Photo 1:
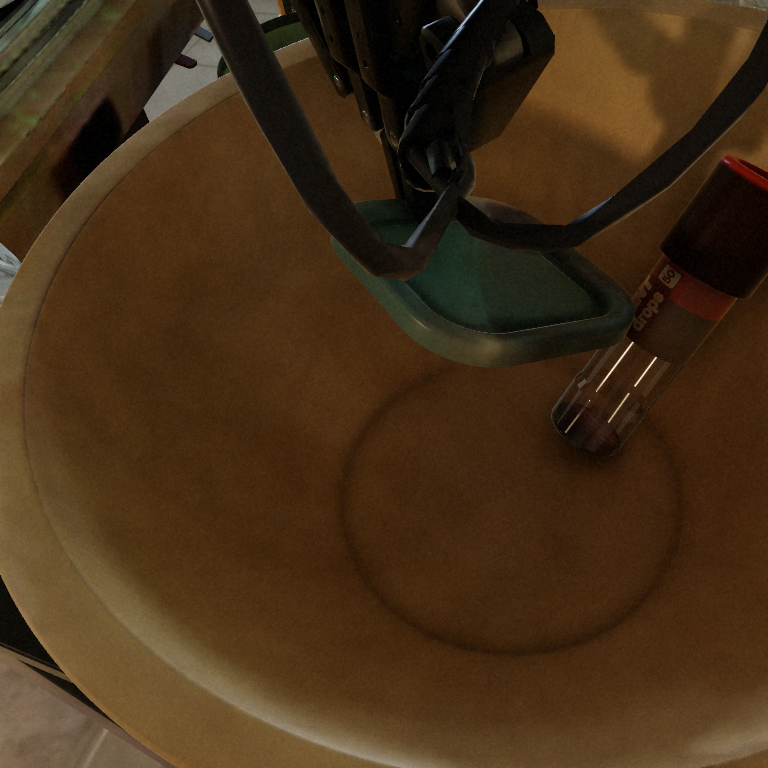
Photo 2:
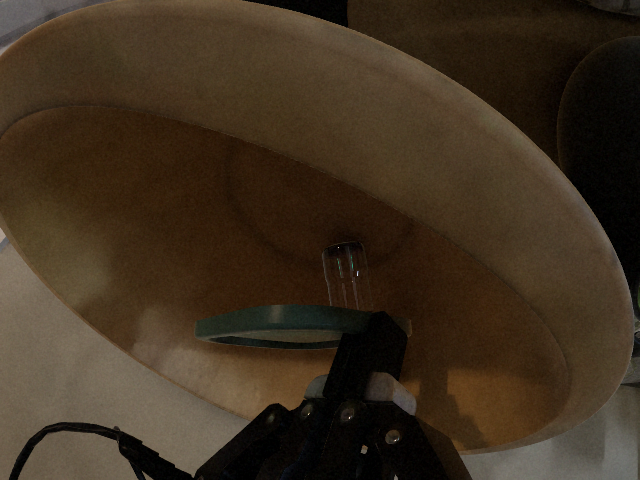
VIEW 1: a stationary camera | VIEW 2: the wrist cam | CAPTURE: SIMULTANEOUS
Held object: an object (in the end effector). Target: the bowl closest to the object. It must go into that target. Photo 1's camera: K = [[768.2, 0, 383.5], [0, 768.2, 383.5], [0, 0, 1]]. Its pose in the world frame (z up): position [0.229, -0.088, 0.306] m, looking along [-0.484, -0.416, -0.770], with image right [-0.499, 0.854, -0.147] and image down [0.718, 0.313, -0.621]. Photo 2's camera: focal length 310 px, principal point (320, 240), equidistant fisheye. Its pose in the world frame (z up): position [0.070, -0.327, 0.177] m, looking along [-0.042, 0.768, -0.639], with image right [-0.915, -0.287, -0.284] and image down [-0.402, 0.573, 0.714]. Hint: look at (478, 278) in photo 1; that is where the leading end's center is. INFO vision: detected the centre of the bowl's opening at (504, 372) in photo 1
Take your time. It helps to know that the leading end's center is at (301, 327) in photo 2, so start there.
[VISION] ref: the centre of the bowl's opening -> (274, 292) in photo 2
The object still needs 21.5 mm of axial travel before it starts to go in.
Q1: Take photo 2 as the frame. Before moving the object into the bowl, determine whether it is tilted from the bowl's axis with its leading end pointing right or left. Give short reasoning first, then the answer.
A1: Leading end at (301, 327)
10 mm back along its center line: (301, 346)
If it were straight, that would be at (295, 344)
The difference has a component of 7.4 px right
At about 2.04 px/mm, that's 7.4 / 2.04 = 3.6 mm
Its back end leans asin(3.6 / 10) = 21° that way, so its leading end points left
Answer: Left
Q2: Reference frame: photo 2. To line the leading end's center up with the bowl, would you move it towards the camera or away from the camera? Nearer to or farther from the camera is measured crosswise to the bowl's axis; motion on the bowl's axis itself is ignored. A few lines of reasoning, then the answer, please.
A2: Photo 2: leading end at (301, 327), bowl at (274, 292)
Photo 1: leading end at (478, 278), bowl at (504, 372)
Let g be the gap along the axis, d the offset away from photo 2's camera, and s the offset to the right in photo 2
s ≈ 20.6 mm
In photo 2 it looks 10.4 mm out along the axis: 0.89 g + 0.46 d - 0.03 s = 10.4
In photo 1 it looks -7.4 mm across the axis (right is positive): 0.91 d + 0.42 s = -7.4
Solving: g = 21.5 mm, d = -17.6 mm
Answer: Away
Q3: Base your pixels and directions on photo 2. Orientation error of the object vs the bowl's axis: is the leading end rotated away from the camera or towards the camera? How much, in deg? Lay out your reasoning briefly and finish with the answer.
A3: Leading end at (301, 327)
10 mm back along its center line: (301, 346)
If it were straight, that would be at (295, 344)
The difference has a component of 1.5 px away from the camera
At about 0.71 px/mm, that's 1.5 / 0.71 = 2.1 mm
Its back end leans asin(2.1 / 10) = 12° that way, so its leading end points towards the camera
Answer: Towards, 12°
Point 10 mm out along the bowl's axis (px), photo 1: (503, 354)
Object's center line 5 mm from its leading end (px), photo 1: (483, 266)
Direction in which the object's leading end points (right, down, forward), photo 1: [-0.23, 0.76, 0.60]
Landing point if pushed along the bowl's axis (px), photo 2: (314, 292)
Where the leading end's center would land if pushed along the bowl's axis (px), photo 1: (481, 319)
